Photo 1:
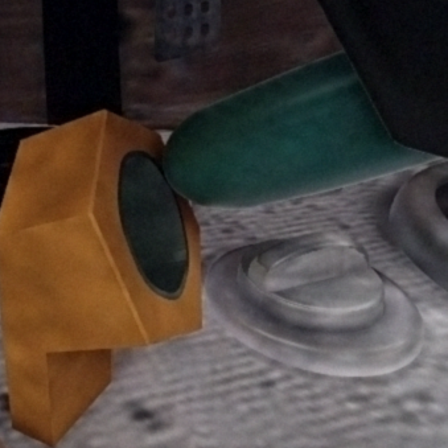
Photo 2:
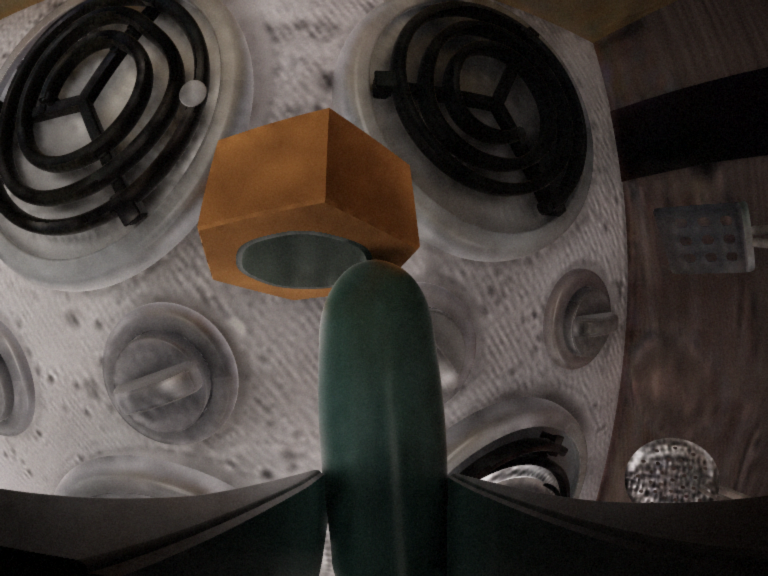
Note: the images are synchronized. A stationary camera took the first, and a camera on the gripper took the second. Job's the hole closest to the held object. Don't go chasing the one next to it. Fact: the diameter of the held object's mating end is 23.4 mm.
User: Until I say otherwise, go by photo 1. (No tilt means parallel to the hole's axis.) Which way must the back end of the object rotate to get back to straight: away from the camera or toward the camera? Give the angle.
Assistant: Away from the camera, 2°
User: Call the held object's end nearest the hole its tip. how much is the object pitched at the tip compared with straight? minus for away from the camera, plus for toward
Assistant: -2°
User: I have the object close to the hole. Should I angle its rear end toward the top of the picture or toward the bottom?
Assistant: Bottom
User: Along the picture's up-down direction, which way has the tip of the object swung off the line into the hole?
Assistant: Downward
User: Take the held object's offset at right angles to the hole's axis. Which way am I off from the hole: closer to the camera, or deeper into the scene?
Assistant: Deeper into the scene.
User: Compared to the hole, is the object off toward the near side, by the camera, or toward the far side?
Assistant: Toward the far side, 12.2 mm.
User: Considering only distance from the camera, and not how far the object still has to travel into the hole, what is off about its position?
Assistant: It is too far from the camera
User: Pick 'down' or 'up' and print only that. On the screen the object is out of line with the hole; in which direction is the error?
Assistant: up
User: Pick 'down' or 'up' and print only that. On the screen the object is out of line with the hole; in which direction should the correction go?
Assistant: down
